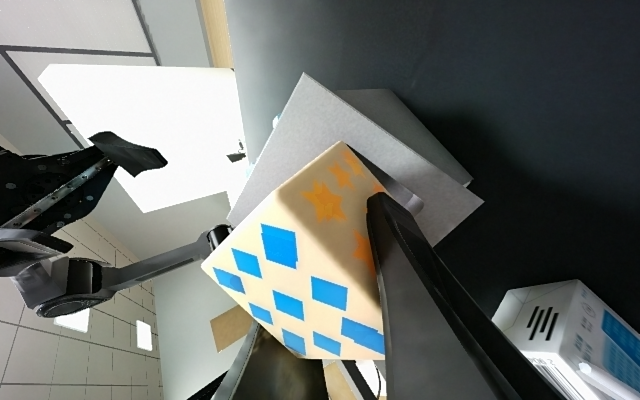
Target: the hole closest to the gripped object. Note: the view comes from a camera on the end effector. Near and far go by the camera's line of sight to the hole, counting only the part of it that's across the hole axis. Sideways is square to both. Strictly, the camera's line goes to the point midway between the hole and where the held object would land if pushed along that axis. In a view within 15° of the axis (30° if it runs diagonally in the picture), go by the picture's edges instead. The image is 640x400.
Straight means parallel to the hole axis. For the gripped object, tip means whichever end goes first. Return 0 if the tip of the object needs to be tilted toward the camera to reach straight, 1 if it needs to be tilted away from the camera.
1
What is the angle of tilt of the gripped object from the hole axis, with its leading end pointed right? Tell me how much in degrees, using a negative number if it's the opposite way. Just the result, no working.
1
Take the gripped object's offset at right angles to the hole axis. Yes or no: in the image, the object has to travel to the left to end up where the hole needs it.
No
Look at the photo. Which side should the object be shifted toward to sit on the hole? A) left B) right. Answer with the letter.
B
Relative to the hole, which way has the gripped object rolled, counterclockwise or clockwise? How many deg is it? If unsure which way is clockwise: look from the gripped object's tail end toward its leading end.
13 deg clockwise
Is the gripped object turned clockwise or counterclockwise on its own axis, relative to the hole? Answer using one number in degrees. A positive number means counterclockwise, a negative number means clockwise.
-13
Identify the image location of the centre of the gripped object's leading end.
(340, 211)
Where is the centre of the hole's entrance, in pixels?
(349, 211)
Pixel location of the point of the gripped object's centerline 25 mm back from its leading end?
(324, 240)
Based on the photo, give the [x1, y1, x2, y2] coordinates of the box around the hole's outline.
[286, 138, 428, 273]
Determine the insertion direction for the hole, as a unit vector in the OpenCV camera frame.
[0.26, -0.23, 0.94]
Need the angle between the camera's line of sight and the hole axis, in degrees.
18
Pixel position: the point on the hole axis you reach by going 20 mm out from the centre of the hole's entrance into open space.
(345, 222)
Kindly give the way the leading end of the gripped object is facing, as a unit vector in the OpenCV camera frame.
[0.37, -0.46, 0.81]
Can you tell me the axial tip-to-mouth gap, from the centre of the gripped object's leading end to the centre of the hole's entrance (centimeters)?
1.18
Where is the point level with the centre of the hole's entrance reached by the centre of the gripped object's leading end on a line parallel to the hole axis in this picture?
(343, 206)
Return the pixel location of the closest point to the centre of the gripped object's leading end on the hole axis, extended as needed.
(347, 217)
